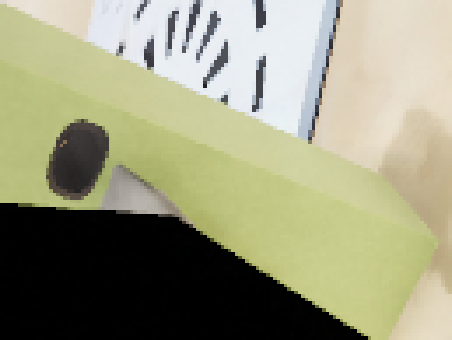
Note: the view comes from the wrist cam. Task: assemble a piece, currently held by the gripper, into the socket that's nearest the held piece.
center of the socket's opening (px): [77, 160]
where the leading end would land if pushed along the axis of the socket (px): [110, 186]
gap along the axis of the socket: 0.3 mm
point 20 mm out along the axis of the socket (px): [110, 229]
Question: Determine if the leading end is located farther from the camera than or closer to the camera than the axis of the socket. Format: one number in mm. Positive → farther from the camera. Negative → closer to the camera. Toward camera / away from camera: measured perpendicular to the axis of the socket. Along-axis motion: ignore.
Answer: +4.3
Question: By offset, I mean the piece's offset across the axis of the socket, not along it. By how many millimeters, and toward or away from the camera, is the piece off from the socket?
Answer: 4.3 mm away from the camera.
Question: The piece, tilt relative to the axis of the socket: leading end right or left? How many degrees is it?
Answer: 14° left
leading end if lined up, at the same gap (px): [78, 161]
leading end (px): [110, 187]
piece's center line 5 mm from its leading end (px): [129, 203]
